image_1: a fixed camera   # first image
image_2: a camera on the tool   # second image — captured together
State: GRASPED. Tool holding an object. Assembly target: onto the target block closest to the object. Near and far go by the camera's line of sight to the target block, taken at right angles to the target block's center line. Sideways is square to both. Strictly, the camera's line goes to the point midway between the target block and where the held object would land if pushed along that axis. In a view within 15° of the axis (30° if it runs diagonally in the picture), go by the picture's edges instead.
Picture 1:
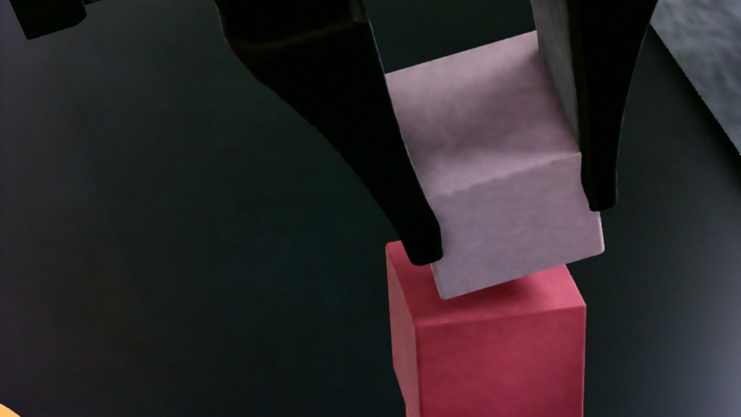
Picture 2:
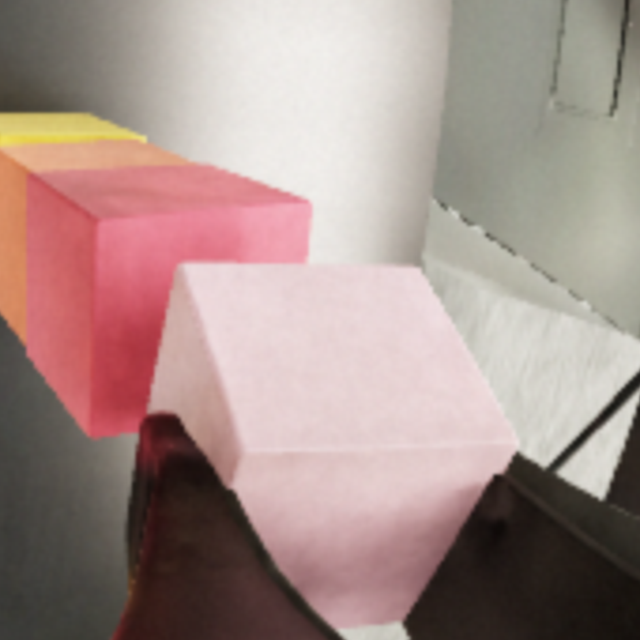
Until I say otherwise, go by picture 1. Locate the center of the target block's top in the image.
(482, 269)

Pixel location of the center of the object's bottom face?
(501, 215)

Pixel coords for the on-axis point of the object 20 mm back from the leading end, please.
(488, 154)

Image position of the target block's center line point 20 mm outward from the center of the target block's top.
(481, 190)

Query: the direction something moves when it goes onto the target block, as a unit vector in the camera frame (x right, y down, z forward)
[0.04, 0.86, 0.51]

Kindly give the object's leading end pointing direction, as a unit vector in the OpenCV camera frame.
[0.20, 0.61, 0.76]

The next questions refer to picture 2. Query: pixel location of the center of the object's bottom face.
(274, 362)

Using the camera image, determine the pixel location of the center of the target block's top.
(205, 321)

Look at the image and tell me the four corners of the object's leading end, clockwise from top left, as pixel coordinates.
(175, 257), (419, 263), (350, 446), (136, 451)

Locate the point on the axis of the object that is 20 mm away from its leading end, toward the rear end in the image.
(314, 467)

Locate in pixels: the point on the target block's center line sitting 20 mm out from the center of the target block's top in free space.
(272, 372)

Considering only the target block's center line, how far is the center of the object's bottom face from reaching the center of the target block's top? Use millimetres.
14.2 mm

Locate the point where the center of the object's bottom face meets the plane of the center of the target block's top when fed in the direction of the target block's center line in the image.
(227, 327)

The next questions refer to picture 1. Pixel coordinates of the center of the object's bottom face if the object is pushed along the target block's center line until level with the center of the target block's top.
(501, 271)

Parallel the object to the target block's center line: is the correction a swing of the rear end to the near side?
No

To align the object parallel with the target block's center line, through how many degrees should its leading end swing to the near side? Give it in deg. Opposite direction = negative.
21

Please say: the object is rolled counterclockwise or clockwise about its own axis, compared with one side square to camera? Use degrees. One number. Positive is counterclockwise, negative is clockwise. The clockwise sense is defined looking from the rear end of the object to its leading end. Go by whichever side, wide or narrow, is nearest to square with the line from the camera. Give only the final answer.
6

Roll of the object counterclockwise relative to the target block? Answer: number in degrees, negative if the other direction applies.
0

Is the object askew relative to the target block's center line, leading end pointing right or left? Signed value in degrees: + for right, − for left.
8
